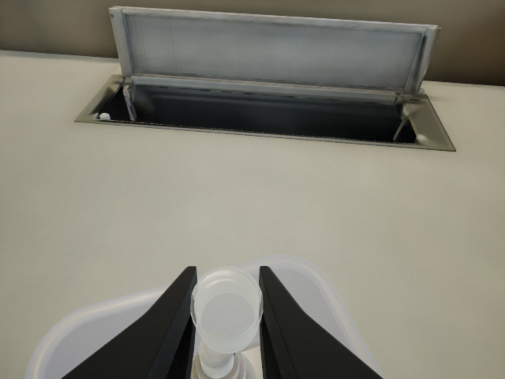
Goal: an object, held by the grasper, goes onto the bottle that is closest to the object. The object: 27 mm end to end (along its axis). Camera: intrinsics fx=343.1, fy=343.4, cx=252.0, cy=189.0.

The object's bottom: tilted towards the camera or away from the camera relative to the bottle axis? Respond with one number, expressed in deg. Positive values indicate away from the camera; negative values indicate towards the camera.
13.2

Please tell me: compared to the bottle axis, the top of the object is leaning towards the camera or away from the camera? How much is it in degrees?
13.2 deg towards

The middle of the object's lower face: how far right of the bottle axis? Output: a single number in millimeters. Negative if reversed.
5.3

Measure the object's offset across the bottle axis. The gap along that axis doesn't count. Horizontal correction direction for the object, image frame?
left

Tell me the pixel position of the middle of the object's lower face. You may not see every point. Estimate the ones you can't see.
(228, 320)

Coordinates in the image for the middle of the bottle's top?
(215, 348)

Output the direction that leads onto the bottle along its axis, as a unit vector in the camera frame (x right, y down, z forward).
[-0.03, 0.71, 0.70]

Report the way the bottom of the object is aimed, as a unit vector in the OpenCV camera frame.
[-0.05, 0.53, 0.85]

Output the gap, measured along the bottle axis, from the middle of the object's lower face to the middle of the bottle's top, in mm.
18.8

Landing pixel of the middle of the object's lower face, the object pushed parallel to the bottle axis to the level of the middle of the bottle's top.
(229, 341)
